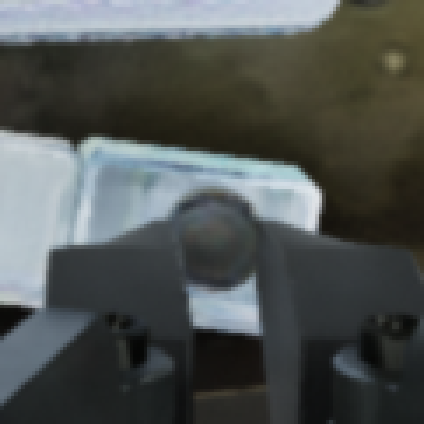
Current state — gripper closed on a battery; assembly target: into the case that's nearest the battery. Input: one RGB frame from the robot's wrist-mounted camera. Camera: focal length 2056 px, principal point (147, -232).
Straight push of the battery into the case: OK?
Not yet. Tilt the battery's back end 8° right and 4° up in the image, pivoting on its leading end. Shift the battery 1.5 mm left and 2.0 mm down in the image. Then slide it straight in.

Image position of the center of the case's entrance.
(194, 245)

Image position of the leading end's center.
(212, 234)

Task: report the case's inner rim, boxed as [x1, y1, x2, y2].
[74, 162, 311, 327]

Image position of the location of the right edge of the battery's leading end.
(264, 234)

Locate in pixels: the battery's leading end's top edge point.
(212, 183)

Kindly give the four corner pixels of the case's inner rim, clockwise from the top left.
(98, 162), (311, 192), (288, 327), (74, 299)

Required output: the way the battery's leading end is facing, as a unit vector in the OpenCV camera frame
[-0.02, -0.09, 1.00]

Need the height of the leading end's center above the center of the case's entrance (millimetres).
2.9

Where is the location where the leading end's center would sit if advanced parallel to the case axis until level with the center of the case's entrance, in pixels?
(207, 228)
